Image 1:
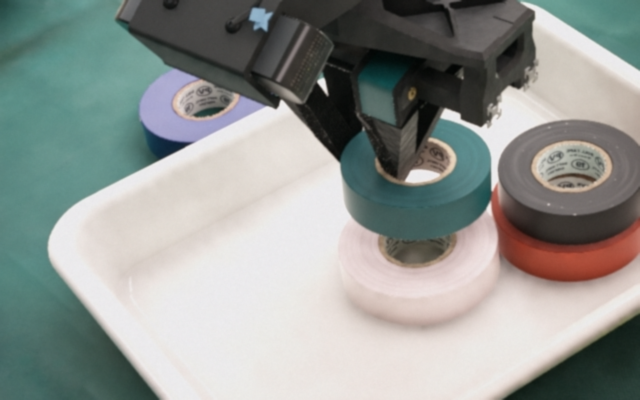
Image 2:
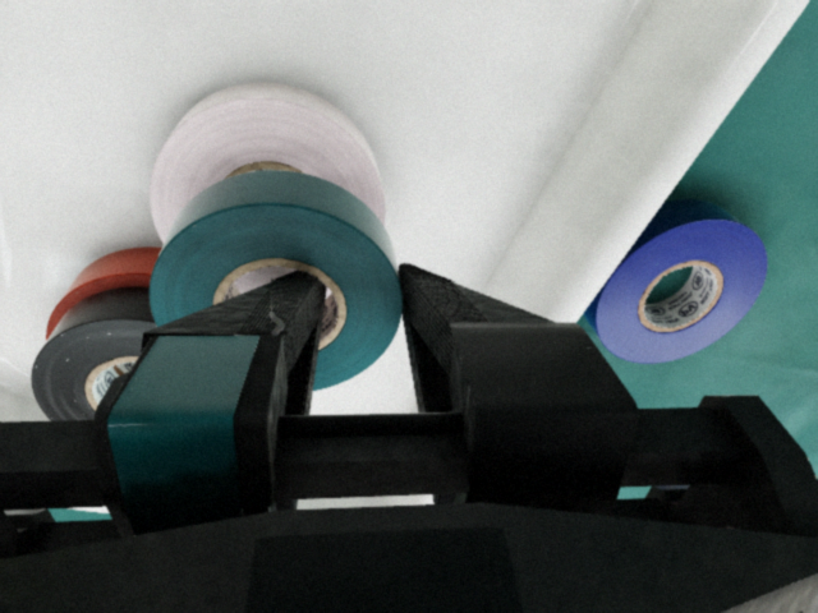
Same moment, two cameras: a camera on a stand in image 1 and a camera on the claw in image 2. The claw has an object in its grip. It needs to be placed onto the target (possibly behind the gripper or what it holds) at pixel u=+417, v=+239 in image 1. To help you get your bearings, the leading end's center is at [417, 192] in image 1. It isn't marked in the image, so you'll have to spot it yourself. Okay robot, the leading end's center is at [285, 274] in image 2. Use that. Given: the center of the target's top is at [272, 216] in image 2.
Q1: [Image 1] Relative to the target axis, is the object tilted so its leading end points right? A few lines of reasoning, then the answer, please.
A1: Leading end at [417, 192]
10 mm back along its center line: [416, 175]
If it were straight, that would be at [415, 176]
The difference has a component of 1.0 px right
At about 2.15 px/mm, that's 1.0 / 2.15 = 0.5 mm
Its rear end leans asin(0.5 / 10) = 3° that way, so its leading end points left
Answer: No

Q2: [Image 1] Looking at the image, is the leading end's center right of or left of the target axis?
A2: Right

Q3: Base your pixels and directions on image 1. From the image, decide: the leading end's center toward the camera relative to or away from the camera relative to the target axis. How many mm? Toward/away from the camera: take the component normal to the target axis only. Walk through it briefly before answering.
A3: Image 1: leading end at [417, 192], target at [417, 239]
Image 2: leading end at [285, 274], target at [272, 216]
Let g be the gap along the axis, d the offset away from image 1's camera, and s the offset to the right in image 1
s ≈ 2.5 mm
In image 1 it looks 22.2 mm out along the axis: 0.73 g + 0.68 d = 22.2
In image 2 it looks 6.8 mm across the axis (right is positive): 0.78 d - 0.63 s = 6.8
Solving: g = 20.4 mm, d = 10.7 mm
Answer: Away, 10.7 mm

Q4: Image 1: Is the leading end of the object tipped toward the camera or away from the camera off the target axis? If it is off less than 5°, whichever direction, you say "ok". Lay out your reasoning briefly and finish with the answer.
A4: Leading end at [417, 192]
10 mm back along its center line: [416, 175]
If it were straight, that would be at [415, 176]
The difference has a component of 0.6 px away from the camera
At about 1.4 px/mm, that's 0.6 / 1.4 = 0.4 mm
Its rear end leans asin(0.4 / 10) = 2° that way, so its leading end points toward the camera
Answer: ok
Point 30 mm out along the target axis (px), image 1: [411, 192]
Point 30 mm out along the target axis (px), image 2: [264, 262]
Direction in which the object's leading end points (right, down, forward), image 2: [-0.12, -0.63, 0.76]
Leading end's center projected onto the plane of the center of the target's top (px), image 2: [288, 242]
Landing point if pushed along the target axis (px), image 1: [420, 224]

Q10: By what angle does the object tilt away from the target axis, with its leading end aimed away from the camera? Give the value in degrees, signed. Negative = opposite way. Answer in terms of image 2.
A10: -4
